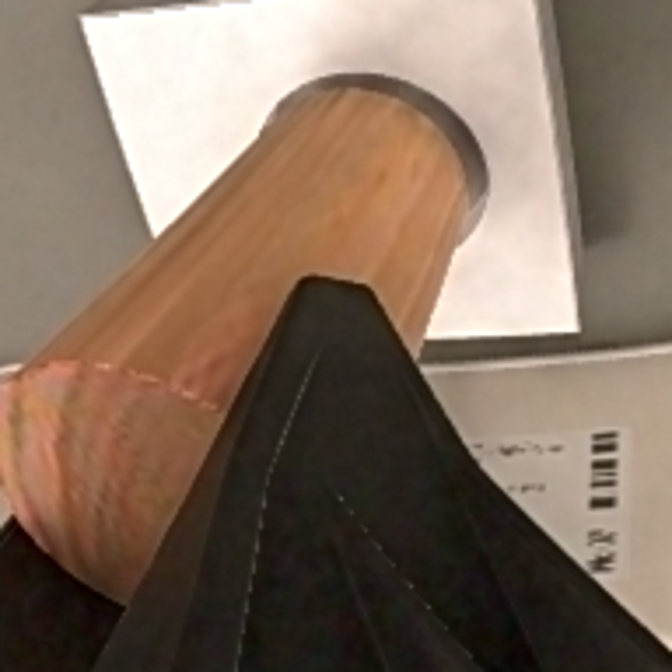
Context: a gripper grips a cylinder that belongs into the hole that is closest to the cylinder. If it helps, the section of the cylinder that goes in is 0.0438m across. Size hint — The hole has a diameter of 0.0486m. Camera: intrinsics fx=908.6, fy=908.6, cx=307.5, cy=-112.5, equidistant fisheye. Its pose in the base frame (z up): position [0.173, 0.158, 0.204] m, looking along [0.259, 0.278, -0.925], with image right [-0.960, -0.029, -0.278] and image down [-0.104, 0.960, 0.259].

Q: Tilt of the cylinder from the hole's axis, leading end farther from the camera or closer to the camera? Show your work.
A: Leading end at x=357, y=191
50 mm back along its center line: x=271, y=326
If it were straight, that would be at x=281, y=364
The difference has a component of 27.9 px closer to the camera
At about 4.31 px/mm, that's 27.9 / 4.31 = 6.5 mm
Its back end leans asin(6.5 / 50) = 7° that way, so its leading end points farther from the camera
Answer: Farther
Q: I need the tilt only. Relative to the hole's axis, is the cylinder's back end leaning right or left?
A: Left
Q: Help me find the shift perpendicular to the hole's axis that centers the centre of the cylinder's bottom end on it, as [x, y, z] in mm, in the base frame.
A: [-1.0, 0.4, 0.0]
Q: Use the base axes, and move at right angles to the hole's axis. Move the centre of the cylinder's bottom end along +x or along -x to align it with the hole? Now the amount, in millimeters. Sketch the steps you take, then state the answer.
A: Move right ≈ 1.1 mm, along [-0.97, 0.26, 0.00]
Move farther from the camera ≈ 0.1 mm, along [0.26, 0.97, 0.00]
x: 1.1 × -0.97 + 0.1 × 0.26 = -1.0 mm
Answer: -x, 1.0 mm
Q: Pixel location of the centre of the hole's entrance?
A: x=369, y=178
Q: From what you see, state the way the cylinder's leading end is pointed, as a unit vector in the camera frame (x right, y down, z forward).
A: [0.30, -0.11, 0.95]
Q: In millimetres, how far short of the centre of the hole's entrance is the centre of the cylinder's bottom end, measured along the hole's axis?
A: 5.7 mm
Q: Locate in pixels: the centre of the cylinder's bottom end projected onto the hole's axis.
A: x=362, y=193
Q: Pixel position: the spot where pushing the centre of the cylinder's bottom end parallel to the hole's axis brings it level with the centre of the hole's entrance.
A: x=364, y=175
